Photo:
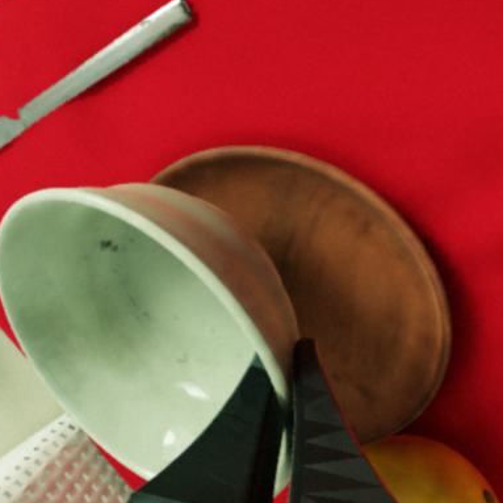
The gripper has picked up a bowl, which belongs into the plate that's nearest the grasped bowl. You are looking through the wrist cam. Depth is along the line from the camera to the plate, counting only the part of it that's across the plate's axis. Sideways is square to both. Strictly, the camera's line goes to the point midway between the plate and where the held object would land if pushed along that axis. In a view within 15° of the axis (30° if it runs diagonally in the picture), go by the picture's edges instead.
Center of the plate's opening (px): [256, 313]
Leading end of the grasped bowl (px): [195, 281]
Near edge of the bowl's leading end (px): [233, 215]
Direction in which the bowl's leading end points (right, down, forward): [0.54, -0.41, 0.73]
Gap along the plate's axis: 13.4 mm
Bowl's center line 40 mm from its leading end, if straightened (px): [146, 339]
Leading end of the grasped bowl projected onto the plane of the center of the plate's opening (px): [208, 266]

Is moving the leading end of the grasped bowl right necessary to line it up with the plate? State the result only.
Yes

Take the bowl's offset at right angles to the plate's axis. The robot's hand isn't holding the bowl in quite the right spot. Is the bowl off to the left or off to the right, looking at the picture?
It's off to the left.

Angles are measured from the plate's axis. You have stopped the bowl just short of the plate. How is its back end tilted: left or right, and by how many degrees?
Left, 4°

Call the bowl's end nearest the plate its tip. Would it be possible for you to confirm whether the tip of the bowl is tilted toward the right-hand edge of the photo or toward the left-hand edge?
It is tilted toward the right-hand edge.

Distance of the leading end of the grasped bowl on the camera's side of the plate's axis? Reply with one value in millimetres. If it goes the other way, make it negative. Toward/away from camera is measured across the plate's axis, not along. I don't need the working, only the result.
5.1

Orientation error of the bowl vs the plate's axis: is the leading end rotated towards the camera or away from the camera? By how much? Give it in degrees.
Towards, 9°

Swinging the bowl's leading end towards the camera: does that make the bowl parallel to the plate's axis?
No
